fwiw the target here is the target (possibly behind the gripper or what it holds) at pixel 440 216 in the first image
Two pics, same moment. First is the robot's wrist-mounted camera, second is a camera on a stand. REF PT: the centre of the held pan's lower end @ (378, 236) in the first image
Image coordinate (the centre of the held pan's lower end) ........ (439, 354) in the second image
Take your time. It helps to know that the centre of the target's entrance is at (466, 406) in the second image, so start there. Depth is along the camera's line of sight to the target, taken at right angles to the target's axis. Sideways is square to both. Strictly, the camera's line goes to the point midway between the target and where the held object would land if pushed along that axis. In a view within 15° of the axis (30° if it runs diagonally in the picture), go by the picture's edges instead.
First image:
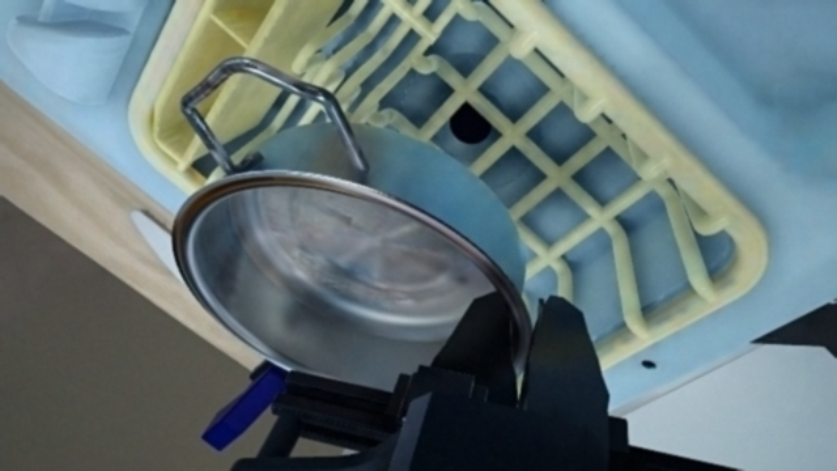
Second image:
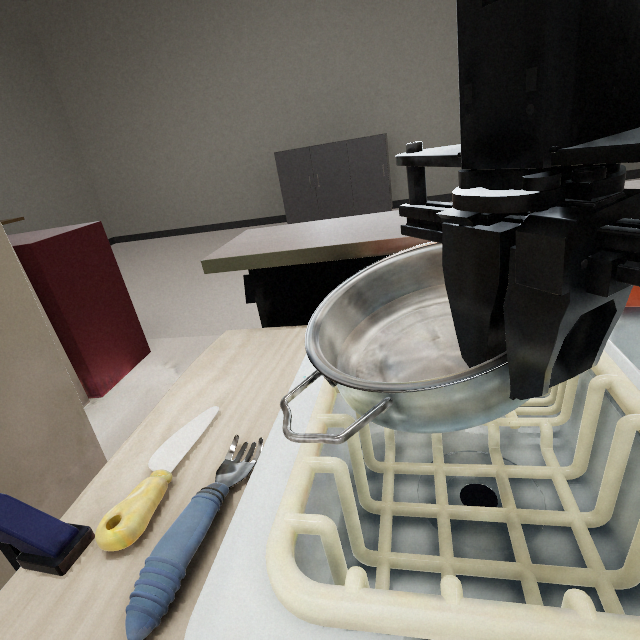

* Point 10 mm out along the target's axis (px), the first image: (433, 232)
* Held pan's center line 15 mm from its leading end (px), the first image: (363, 273)
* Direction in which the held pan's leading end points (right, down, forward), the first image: [0.26, -0.72, 0.65]
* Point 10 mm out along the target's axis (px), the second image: (465, 386)
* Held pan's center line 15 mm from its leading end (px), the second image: (431, 327)
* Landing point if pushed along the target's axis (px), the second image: (441, 389)
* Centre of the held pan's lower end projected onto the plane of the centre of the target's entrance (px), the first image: (395, 208)

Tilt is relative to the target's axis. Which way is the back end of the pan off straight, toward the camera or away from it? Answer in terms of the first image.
Away from the camera, by 14°.

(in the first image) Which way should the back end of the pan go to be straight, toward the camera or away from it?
Toward the camera, by 14°.

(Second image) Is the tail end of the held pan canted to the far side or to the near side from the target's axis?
Near side

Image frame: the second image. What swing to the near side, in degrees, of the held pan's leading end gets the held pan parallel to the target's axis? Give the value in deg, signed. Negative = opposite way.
10

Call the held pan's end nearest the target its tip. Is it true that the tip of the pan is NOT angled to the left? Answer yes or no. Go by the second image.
yes

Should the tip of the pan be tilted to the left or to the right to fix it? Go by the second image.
The tip should be tilted to the left.
